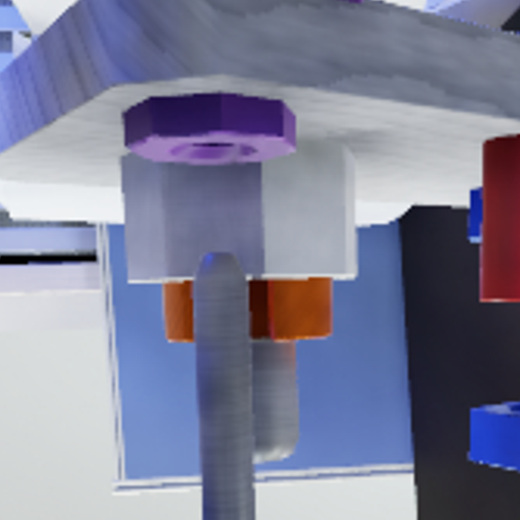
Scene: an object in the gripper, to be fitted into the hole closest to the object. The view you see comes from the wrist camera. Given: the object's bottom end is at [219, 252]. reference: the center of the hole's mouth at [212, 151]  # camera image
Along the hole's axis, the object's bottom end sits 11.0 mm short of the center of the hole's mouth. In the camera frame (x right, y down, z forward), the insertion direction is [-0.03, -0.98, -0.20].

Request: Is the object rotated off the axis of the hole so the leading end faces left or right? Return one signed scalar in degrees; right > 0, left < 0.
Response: 0.5
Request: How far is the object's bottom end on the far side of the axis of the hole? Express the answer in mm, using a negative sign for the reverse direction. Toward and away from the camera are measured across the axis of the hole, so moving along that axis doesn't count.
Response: 5.5
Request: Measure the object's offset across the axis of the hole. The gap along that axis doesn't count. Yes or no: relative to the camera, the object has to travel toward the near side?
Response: Yes
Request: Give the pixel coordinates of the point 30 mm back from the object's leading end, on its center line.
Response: [228, 489]
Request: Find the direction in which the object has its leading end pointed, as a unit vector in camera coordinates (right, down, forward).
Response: [-0.02, -0.98, -0.19]
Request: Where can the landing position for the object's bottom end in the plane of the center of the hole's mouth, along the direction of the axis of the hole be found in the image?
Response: [214, 159]
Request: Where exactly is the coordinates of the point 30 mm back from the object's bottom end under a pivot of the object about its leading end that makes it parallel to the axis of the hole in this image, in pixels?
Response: [230, 488]
